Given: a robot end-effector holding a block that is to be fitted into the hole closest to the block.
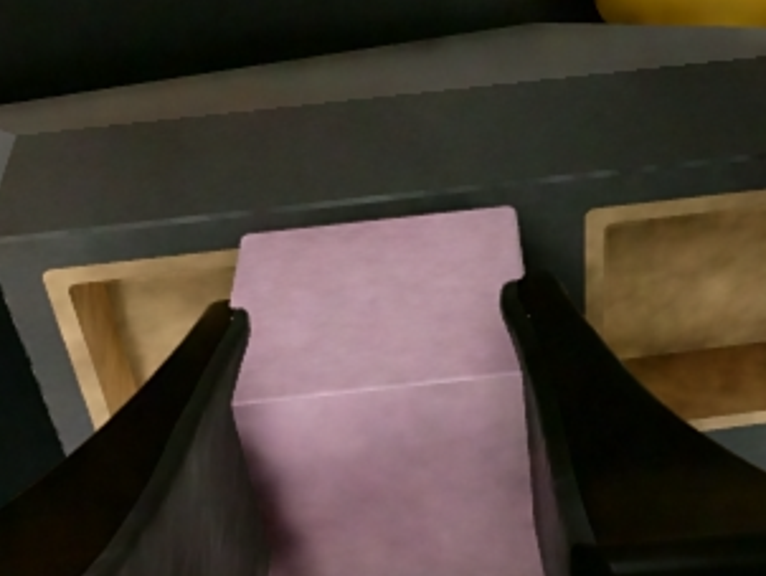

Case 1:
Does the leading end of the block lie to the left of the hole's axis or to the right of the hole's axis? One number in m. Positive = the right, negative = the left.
+0.0208

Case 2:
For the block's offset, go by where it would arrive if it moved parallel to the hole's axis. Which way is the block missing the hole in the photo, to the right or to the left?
It's missing it to the right.

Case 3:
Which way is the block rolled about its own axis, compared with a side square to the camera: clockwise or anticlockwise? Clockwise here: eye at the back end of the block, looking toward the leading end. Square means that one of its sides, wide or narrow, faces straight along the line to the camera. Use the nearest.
anticlockwise

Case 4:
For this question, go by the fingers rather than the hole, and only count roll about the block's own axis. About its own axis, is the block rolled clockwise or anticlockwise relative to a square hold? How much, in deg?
anticlockwise, 1 degree

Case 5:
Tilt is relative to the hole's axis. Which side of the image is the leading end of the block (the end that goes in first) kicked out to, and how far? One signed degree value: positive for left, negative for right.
-3°

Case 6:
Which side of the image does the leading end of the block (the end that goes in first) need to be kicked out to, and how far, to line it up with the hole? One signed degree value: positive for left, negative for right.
3°

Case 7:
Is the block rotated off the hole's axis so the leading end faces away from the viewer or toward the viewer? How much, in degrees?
away, 2 degrees

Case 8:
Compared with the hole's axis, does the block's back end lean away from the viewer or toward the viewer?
toward

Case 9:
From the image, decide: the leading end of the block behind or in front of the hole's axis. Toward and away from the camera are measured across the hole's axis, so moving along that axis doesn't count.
in front

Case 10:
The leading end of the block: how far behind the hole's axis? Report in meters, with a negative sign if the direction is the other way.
-0.0108

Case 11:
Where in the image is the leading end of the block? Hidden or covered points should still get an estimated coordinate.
[395, 325]

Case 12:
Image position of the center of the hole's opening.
[242, 377]

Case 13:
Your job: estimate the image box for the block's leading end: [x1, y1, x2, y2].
[237, 201, 534, 434]

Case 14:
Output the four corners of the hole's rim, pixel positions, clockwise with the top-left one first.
[63, 284], [365, 250], [396, 456], [134, 489]

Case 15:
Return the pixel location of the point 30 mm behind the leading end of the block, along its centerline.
[395, 485]

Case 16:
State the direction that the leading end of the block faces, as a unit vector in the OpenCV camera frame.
[-0.07, -0.60, 0.80]

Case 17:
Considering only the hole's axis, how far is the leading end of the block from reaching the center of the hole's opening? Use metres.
0.0021 m

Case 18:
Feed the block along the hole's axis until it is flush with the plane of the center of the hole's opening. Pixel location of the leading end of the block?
[394, 315]
